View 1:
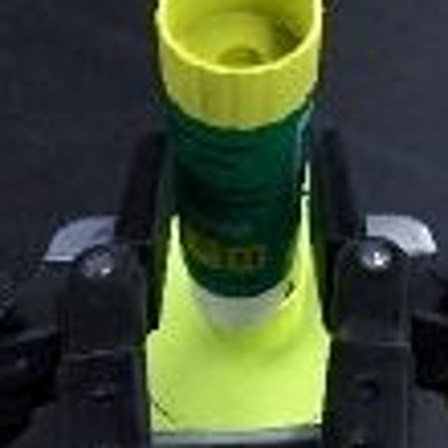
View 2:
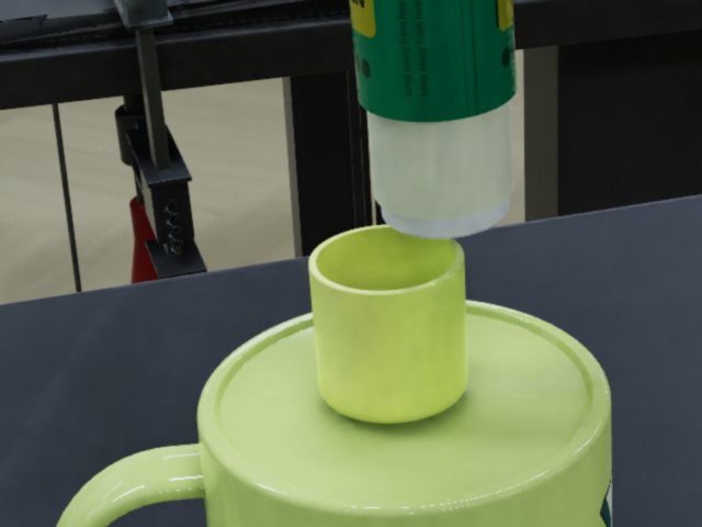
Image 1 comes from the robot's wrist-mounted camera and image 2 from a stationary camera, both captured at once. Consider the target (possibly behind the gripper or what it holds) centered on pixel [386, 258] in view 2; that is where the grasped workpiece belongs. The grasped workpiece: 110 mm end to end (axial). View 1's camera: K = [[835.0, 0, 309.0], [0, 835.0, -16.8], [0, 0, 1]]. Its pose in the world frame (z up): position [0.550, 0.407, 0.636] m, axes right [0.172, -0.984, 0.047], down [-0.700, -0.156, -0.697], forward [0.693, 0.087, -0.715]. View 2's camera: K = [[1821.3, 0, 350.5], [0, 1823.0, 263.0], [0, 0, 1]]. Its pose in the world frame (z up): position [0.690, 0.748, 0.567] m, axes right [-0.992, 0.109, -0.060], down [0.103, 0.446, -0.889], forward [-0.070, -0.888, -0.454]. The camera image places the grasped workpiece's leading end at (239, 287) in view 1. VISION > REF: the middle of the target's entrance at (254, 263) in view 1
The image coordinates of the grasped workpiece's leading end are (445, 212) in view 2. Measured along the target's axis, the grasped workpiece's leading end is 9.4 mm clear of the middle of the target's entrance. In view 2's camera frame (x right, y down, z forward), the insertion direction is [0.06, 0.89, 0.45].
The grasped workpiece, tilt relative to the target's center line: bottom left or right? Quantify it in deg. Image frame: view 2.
1.5° right
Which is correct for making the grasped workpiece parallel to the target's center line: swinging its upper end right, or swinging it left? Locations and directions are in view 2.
right
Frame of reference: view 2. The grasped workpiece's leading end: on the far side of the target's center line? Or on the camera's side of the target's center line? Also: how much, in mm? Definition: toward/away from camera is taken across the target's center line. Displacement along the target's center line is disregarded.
0 mm
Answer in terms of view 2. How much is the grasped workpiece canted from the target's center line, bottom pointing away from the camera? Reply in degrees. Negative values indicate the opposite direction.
-0.3
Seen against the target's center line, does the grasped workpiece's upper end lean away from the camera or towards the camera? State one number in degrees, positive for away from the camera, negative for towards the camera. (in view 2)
0.3
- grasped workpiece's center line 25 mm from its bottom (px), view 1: (239, 241)
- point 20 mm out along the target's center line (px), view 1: (254, 230)
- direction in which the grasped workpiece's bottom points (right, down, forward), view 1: [-0.06, 0.71, 0.70]
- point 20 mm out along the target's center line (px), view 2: (380, 165)
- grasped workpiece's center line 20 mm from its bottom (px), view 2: (439, 116)
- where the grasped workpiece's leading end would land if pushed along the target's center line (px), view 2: (447, 255)
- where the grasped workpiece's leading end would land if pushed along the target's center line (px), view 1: (240, 301)
